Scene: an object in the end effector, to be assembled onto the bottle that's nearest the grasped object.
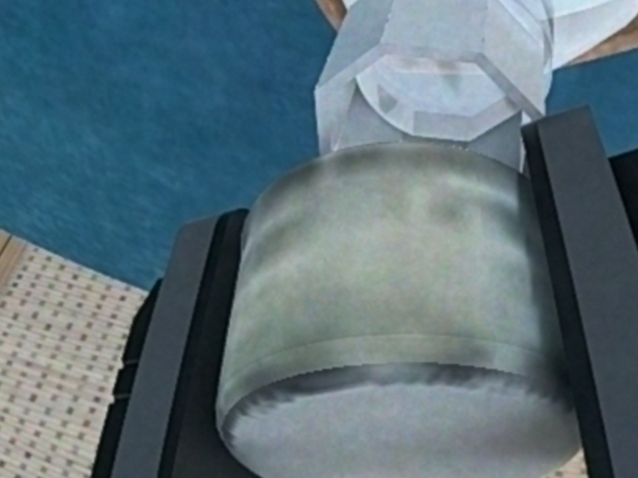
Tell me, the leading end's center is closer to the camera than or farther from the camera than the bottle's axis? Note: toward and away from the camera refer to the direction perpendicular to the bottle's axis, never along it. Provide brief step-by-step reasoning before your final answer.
Leading end at [403, 259], bottle at [426, 139]
Gap along the axis ≈ 13.5 mm
Pushed straight on, it lands at [420, 167]
Its miss has a component of 28.7 px farther from the camera
Scale that way ≈ 6.52 px/mm
Offset = 28.7 / 6.52 = 4.4 mm
Answer: farther
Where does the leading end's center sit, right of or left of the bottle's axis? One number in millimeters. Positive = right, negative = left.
-0.1
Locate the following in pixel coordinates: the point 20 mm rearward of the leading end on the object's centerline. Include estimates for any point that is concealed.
[406, 443]
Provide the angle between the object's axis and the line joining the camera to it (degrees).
51 deg
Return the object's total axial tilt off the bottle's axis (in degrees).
8 deg
